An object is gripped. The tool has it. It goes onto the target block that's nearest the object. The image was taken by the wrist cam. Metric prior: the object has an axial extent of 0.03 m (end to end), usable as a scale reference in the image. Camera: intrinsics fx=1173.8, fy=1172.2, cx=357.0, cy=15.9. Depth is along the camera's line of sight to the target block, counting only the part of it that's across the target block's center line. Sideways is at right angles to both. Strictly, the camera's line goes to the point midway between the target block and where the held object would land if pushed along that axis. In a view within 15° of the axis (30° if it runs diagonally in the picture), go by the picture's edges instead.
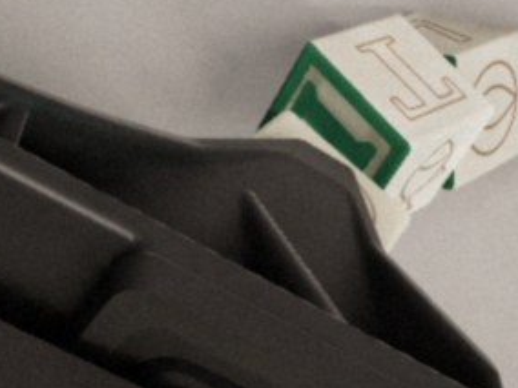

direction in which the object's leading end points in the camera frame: [0.28, -0.19, 0.94]

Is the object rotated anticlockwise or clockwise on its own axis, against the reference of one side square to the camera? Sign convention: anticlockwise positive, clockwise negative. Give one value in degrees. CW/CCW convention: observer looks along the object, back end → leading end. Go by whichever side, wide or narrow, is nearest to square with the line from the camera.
2

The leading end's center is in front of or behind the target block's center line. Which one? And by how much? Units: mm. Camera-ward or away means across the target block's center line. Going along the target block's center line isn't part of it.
0.3 mm in front

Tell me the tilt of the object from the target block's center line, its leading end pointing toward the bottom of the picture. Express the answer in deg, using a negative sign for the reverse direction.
-9

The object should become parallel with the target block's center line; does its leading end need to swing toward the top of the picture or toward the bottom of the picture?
down
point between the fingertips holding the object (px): [262, 224]
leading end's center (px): [303, 216]
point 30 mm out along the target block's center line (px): [213, 194]
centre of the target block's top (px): [323, 147]
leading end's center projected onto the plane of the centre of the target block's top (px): [347, 195]

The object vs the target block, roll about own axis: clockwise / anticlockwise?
clockwise

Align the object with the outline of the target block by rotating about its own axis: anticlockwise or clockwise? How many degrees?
3° anticlockwise

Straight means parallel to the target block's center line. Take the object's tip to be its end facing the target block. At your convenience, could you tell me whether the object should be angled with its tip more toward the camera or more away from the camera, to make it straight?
Toward

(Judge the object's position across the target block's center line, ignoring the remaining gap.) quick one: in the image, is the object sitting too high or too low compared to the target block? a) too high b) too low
b
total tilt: 22°
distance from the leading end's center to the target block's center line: 10.2 mm
